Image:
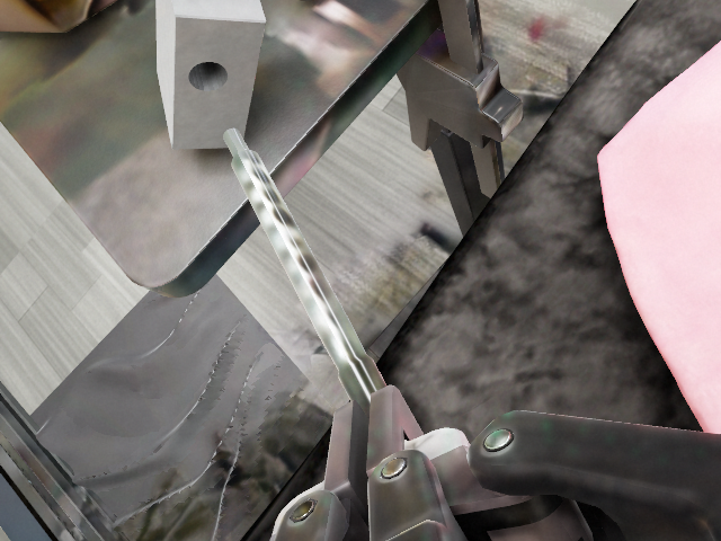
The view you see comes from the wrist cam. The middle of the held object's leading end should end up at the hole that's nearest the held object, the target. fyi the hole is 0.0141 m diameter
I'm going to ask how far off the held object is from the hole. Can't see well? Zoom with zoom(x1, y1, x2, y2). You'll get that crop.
zoom(120, 0, 340, 220)
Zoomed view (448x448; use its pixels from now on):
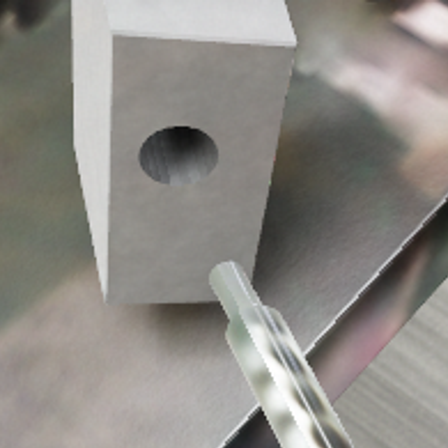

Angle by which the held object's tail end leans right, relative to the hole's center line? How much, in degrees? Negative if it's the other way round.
+11

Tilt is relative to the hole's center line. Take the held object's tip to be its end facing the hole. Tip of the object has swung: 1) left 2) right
1

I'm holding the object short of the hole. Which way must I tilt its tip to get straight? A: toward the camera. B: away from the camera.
A

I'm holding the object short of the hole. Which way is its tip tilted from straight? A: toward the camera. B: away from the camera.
B

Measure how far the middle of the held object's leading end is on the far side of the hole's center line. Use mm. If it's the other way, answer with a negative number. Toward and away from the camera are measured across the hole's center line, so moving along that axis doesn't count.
0

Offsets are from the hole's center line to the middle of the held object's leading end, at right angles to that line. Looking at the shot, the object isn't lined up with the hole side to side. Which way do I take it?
Left

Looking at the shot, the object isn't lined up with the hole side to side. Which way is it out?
Right
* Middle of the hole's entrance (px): (179, 156)
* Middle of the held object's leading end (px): (225, 274)
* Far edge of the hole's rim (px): (186, 185)
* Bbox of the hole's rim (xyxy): [138, 126, 218, 185]
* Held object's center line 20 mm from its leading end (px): (270, 358)
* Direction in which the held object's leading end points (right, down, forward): [-0.46, -0.79, 0.39]
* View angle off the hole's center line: 45 deg
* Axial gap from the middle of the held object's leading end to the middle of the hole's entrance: 28 mm
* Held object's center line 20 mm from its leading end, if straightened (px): (249, 368)
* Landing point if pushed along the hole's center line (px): (195, 153)
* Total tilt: 11 deg
